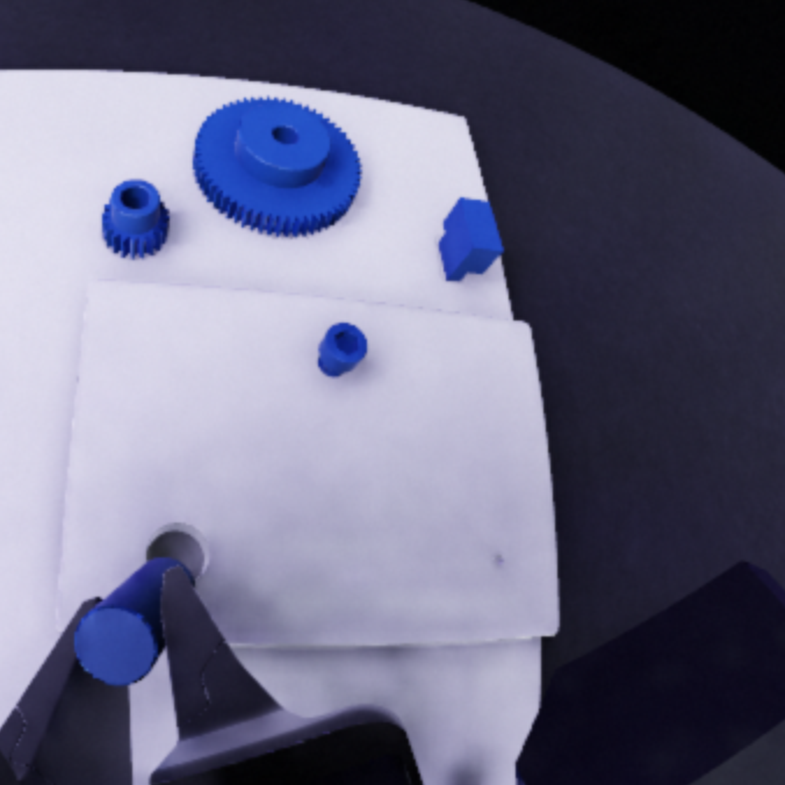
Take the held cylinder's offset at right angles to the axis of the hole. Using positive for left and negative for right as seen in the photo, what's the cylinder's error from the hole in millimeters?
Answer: +4 mm
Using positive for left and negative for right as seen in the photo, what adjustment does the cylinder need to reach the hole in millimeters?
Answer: -4 mm
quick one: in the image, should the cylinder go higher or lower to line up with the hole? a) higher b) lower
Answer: a
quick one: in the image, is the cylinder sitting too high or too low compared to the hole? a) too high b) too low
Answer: b
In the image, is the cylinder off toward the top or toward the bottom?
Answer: Bottom
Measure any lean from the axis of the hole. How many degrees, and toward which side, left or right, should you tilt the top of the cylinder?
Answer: 13 degrees, right
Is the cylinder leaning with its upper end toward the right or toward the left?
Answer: Its upper end is leaning toward the left.
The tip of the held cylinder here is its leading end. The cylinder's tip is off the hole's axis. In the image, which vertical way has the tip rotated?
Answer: Up
